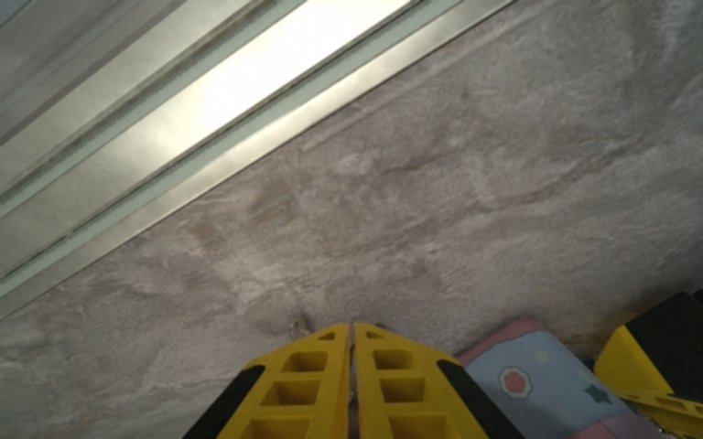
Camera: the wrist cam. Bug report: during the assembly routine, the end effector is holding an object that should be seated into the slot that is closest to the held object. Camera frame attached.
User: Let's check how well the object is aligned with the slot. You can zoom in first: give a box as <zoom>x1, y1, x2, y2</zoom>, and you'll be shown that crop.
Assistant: <zoom>280, 299, 420, 439</zoom>
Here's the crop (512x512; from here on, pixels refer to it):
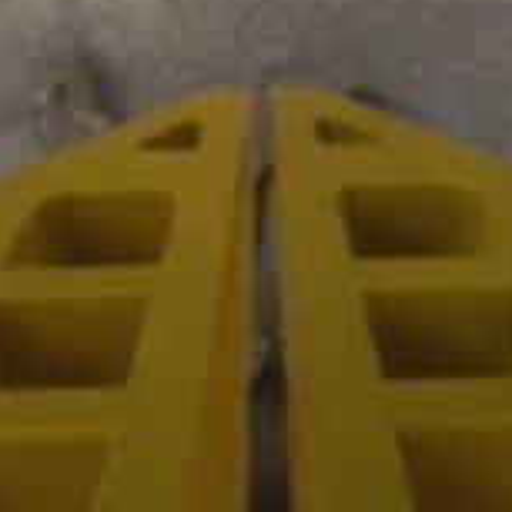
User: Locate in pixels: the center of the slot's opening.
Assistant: (245, 379)
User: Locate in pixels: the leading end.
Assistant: (252, 368)
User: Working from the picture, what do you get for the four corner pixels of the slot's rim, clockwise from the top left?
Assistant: (259, 309), (286, 323), (228, 461), (197, 442)
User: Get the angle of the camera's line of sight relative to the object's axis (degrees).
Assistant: 32.7
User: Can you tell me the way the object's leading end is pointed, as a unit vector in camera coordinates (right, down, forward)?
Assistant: [-0.07, 0.94, 0.33]
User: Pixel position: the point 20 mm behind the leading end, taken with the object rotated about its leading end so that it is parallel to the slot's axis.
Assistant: (266, 248)
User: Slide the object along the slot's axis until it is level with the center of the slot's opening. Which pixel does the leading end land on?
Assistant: (250, 385)
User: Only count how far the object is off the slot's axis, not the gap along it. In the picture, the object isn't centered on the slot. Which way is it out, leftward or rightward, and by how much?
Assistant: Rightward, 0.7 mm
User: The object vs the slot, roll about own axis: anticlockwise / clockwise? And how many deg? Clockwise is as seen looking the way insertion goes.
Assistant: 11.7° clockwise
